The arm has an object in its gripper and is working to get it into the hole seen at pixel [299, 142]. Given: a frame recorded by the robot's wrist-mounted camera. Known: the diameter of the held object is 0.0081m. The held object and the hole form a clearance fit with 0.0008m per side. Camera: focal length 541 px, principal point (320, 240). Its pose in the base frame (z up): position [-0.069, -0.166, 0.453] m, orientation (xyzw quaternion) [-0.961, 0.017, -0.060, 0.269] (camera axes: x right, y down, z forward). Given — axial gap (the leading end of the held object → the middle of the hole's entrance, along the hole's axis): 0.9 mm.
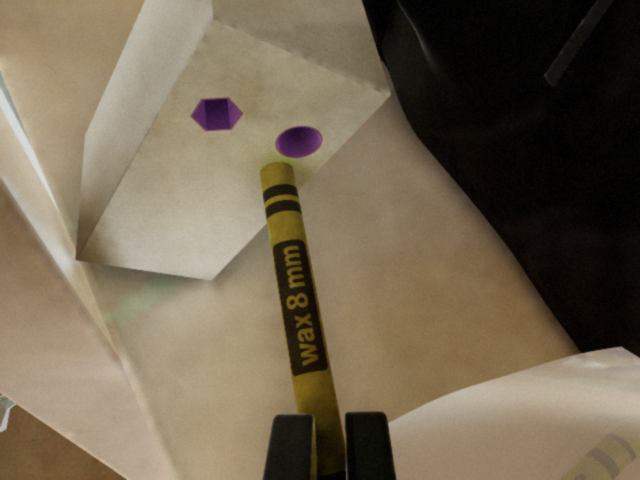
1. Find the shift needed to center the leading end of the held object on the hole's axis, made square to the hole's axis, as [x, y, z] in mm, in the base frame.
[4.9, 0.5, 8.3]
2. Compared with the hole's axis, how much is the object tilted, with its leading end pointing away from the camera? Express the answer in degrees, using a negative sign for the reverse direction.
-7.5
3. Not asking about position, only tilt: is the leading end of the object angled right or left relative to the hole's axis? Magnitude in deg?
left, 0.9 deg
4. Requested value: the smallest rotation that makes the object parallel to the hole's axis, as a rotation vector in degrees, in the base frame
[-7, -1, -2]
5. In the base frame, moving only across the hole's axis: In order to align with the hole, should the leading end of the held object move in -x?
no
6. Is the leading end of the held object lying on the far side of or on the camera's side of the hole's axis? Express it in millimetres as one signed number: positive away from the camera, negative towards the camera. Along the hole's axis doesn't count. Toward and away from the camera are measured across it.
7
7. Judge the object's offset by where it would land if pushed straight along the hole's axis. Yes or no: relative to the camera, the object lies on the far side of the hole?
Yes
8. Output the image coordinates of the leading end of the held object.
(276, 170)
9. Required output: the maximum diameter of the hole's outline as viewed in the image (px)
44 px
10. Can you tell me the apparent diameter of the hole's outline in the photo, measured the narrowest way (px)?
29 px
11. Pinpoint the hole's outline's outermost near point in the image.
(297, 127)
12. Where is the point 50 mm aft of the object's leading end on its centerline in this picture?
(313, 386)
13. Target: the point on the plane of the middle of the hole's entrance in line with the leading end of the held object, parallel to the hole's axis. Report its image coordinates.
(275, 167)
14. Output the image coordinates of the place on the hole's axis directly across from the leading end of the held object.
(299, 145)
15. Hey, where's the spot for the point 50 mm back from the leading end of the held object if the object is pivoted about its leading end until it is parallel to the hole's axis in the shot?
(307, 380)
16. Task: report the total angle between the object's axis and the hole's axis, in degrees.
7.5 deg
